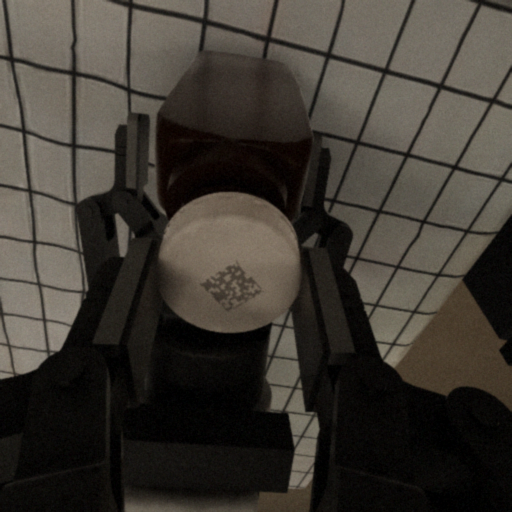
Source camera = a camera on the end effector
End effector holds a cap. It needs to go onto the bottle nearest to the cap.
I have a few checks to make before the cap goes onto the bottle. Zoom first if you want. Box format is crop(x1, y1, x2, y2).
crop(110, 80, 400, 370)
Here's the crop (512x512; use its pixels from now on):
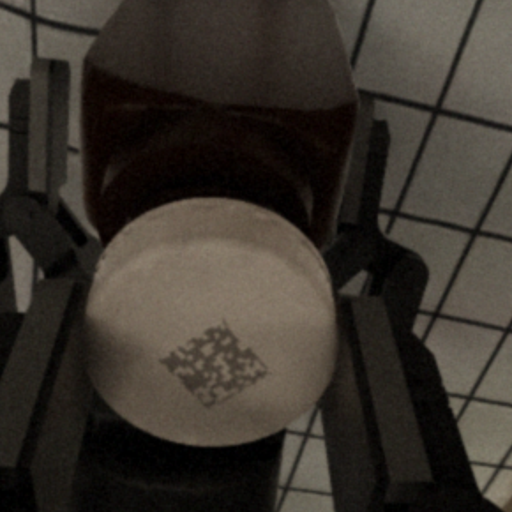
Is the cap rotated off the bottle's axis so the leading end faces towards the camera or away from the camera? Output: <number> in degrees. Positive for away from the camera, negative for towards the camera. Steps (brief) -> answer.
If it were straight, the cap would be seen about 37° from end-on
It's seen about 33° from end-on
Its back end leans 37 - 33 = 4° towards the camera, so its leading end points away from the camera
Final answer: +4
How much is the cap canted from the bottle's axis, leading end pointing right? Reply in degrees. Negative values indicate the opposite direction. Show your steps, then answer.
Leading end at (212, 307)
10 mm back along its center line: (210, 344)
If it were straight, that would be at (209, 347)
The difference has a component of 0.7 px right
At about 6.7 px/mm, that's 0.7 / 6.7 = 0.1 mm
Its back end leans asin(0.1 / 10) = 1° that way, so its leading end points left
Final answer: -1
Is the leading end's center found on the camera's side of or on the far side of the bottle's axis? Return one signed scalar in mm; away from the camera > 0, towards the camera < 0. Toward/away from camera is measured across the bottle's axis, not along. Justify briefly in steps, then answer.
Leading end at (212, 307), bottle at (204, 262)
Gap along the axis ≈ 23.3 mm
Pushed straight on, it lands at (218, 232)
Its miss has a component of 31.8 px towards the camera
Scale that way ≈ 4.46 px/mm
Offset = 31.8 / 4.46 = 7.1 mm
Final answer: -7.1
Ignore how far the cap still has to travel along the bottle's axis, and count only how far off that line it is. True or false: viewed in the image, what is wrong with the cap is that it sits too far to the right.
True
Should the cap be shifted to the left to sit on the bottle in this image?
Yes
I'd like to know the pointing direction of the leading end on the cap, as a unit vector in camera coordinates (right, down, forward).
[-0.02, -0.55, 0.83]
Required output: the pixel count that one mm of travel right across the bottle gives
5.2
